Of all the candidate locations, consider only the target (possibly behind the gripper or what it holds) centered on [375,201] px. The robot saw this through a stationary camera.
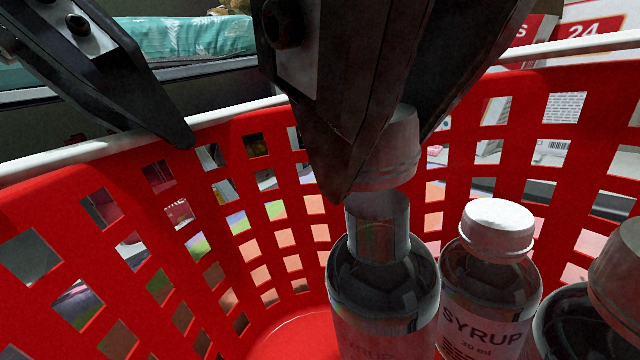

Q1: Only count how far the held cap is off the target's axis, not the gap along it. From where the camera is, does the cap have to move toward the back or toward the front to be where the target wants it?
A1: back

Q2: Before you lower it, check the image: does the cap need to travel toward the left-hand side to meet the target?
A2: No
